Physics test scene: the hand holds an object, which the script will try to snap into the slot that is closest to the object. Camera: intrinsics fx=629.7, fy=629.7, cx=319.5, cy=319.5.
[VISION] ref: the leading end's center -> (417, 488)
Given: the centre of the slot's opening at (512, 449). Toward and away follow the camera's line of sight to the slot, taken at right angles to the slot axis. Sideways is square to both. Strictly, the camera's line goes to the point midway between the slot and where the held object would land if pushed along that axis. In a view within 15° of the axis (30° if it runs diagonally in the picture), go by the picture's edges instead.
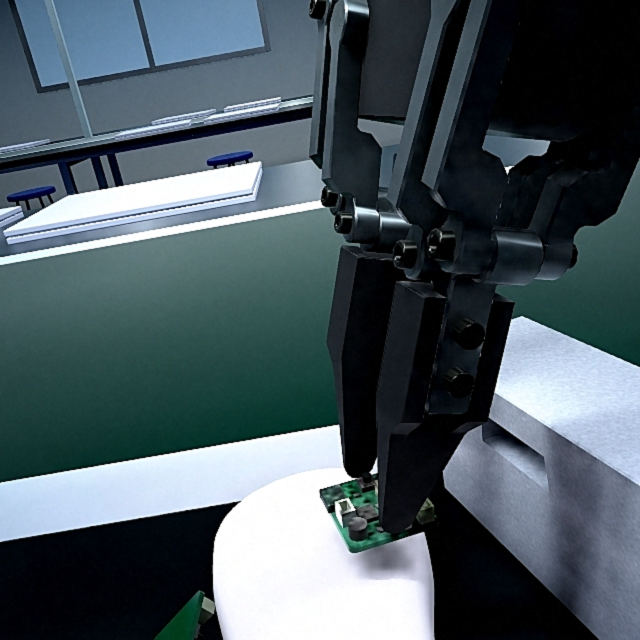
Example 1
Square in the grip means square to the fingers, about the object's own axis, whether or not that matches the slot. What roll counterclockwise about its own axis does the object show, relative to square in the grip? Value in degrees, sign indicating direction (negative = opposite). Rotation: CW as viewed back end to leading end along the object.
-2

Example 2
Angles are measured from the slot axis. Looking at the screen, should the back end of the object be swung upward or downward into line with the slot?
downward

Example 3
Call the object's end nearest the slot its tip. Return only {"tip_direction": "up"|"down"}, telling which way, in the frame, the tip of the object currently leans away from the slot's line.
{"tip_direction": "down"}

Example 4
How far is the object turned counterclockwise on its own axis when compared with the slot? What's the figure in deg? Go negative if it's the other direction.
-2

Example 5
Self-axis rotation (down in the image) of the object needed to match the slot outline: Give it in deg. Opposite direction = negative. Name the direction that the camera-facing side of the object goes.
-2
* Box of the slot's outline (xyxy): [481, 415, 548, 491]
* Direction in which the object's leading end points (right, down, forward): [0.95, -0.20, 0.25]
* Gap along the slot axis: 28.9 mm
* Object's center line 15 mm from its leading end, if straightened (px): (364, 509)
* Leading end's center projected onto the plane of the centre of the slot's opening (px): (512, 450)
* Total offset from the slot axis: 0.3 mm
